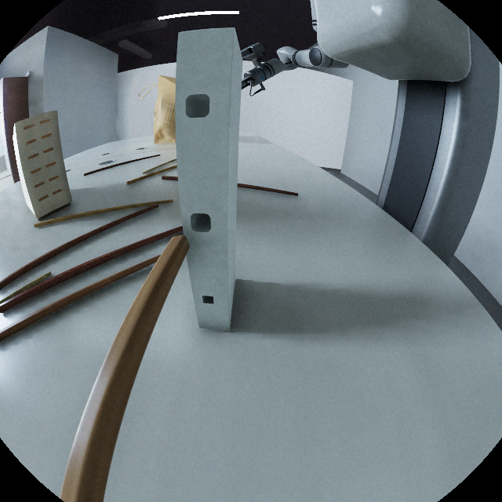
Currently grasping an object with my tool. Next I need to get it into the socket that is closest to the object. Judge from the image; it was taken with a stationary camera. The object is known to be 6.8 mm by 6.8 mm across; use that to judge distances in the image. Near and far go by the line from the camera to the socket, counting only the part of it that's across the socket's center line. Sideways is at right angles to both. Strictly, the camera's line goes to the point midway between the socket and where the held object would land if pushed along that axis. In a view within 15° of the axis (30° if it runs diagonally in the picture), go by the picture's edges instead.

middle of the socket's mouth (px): x=200, y=222
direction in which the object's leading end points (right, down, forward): [0.03, -0.55, 0.83]
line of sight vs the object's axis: 36.8 degrees
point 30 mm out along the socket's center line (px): x=177, y=274
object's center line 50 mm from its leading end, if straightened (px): x=127, y=360
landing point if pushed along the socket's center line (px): x=183, y=237

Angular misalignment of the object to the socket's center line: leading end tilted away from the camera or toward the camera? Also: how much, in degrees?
away, 0.6 degrees

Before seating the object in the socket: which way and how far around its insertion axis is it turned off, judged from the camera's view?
counterclockwise 12.9°

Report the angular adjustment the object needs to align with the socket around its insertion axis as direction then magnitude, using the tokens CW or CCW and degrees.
CW 12.9

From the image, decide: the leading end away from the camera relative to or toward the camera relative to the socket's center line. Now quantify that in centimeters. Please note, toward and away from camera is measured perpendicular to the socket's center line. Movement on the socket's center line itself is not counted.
away, 0.95 cm

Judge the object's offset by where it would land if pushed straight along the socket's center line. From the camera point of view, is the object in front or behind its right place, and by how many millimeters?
Behind, 9.5 mm

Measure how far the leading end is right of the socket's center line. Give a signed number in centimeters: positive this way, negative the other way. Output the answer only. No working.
-0.34

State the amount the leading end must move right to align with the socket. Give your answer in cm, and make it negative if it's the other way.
0.34
